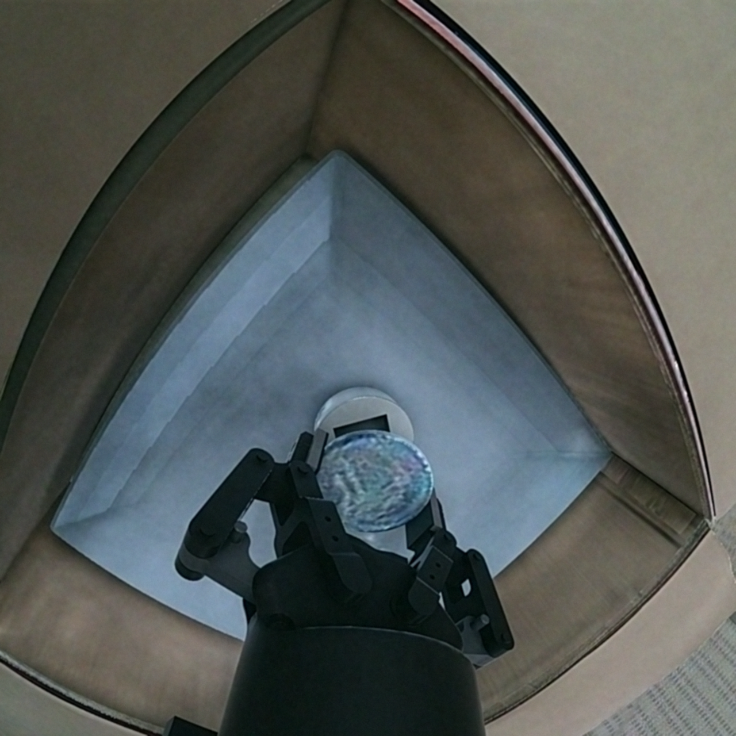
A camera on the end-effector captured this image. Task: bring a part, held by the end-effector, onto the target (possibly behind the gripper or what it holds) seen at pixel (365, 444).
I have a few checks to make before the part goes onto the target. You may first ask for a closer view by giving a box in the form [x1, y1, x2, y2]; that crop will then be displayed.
[270, 340, 470, 540]
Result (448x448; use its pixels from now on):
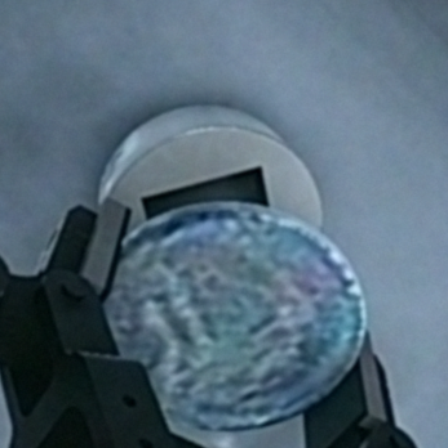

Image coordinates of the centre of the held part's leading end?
(226, 320)

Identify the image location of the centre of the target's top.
(214, 234)

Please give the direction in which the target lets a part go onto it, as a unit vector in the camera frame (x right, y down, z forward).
[-0.20, -0.28, 0.94]

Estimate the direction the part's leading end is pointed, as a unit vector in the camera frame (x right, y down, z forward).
[0.01, -0.31, 0.95]

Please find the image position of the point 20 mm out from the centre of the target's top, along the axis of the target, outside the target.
(230, 273)

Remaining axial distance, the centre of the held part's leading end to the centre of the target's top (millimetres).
28 mm

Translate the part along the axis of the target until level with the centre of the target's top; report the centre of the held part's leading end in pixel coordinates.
(203, 262)

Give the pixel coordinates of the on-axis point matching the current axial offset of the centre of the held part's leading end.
(238, 291)

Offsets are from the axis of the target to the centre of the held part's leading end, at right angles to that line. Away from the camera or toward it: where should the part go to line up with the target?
Toward it

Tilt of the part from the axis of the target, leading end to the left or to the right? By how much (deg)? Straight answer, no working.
right, 12°

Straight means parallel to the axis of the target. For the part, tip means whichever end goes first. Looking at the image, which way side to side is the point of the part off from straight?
Right
